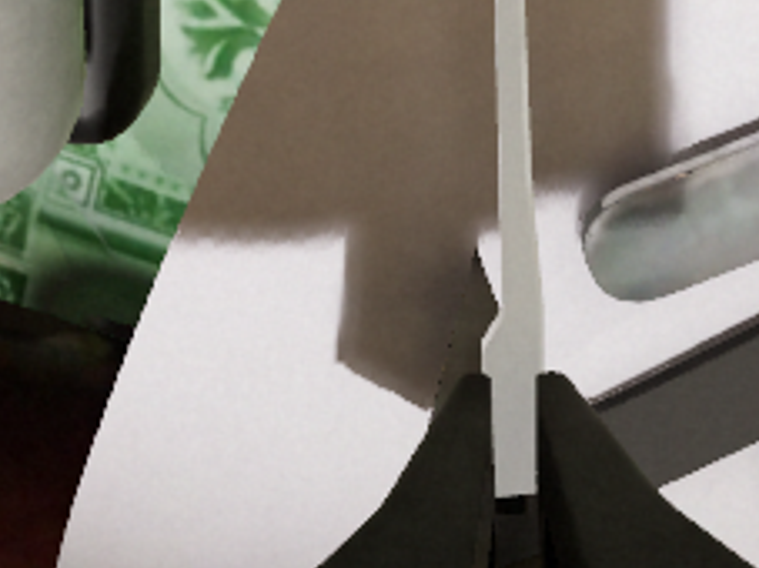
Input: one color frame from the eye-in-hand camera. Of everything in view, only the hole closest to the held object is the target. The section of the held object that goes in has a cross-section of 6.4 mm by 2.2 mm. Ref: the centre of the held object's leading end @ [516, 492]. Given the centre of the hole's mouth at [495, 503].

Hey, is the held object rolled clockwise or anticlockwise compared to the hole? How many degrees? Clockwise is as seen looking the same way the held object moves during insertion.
anticlockwise, 4°
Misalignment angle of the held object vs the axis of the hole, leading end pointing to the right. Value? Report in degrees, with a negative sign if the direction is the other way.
11
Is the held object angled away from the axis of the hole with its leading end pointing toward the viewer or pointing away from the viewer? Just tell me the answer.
away
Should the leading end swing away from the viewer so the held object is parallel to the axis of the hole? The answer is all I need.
no
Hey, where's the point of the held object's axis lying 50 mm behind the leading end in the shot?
[501, 80]
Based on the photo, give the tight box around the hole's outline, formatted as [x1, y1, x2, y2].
[462, 490, 528, 515]
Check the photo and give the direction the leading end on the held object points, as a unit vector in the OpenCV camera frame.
[0.02, 0.89, 0.45]
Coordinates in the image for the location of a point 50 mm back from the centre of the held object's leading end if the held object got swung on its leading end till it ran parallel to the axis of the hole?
[609, 76]
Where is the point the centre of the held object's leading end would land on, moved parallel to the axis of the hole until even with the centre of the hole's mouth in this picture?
[512, 508]
